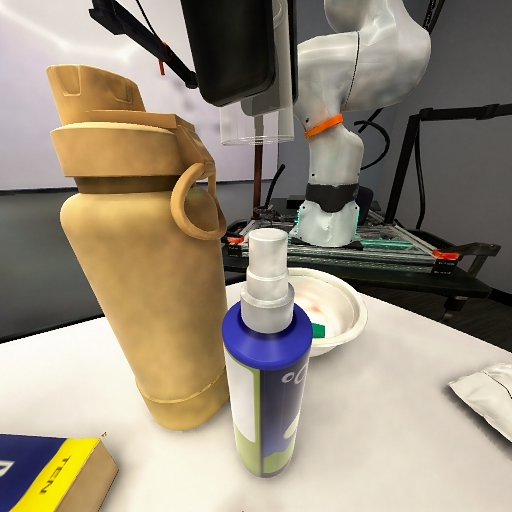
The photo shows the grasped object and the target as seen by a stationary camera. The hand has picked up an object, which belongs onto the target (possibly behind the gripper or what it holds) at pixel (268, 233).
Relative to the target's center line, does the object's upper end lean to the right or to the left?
Left
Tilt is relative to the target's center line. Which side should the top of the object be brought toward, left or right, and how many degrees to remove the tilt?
Right, 2°
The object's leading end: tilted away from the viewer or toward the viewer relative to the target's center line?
Away
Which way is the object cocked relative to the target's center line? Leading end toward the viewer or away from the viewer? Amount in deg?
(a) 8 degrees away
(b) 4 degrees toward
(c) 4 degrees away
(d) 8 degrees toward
c
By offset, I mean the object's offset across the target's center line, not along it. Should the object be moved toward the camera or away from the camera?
toward the camera
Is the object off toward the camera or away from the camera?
away from the camera
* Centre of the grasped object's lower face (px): [257, 142]
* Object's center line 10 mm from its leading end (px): [255, 109]
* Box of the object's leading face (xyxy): [220, 138, 294, 146]
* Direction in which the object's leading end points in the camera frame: [0.06, 0.87, 0.48]
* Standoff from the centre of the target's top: 34.8 mm
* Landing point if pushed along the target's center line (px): [258, 231]
